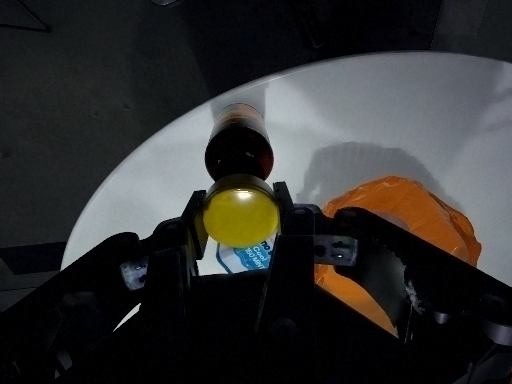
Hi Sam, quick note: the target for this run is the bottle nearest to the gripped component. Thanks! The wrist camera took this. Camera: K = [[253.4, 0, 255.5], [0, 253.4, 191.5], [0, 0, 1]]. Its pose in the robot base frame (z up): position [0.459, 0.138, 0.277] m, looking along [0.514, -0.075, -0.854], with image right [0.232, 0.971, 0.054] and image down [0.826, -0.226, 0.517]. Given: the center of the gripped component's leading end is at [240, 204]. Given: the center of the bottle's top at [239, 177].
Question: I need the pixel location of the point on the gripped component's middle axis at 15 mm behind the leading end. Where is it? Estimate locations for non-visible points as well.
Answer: [240, 221]
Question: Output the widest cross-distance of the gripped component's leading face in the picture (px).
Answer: 71 px
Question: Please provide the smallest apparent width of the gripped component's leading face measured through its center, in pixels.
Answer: 58 px
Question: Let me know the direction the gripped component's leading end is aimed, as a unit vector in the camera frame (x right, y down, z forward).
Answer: [-0.06, -0.54, 0.84]
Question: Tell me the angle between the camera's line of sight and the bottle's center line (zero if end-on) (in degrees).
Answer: 28°
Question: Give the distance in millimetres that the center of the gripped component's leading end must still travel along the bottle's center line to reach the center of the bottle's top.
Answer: 24.7 mm
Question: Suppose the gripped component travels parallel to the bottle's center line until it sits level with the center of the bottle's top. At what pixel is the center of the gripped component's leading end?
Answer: [240, 183]
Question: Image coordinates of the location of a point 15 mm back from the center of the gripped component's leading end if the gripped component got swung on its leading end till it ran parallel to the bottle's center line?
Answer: [240, 221]
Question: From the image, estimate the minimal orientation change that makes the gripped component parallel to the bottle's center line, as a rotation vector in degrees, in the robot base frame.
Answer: [0, -1, 0]
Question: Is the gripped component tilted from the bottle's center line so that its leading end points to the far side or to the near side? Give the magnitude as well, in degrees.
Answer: near side, 1°
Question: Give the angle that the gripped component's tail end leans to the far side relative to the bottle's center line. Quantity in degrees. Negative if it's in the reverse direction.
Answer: 1
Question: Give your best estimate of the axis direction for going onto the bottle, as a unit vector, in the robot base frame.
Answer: [0.00, 0.00, -1.00]
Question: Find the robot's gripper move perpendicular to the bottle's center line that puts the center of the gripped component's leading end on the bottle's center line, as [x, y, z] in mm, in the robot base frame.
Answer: [-4.3, 0.5, 0.0]
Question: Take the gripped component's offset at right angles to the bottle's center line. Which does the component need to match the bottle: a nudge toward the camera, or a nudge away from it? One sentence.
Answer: It needs a nudge toward the camera.
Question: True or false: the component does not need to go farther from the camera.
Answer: True
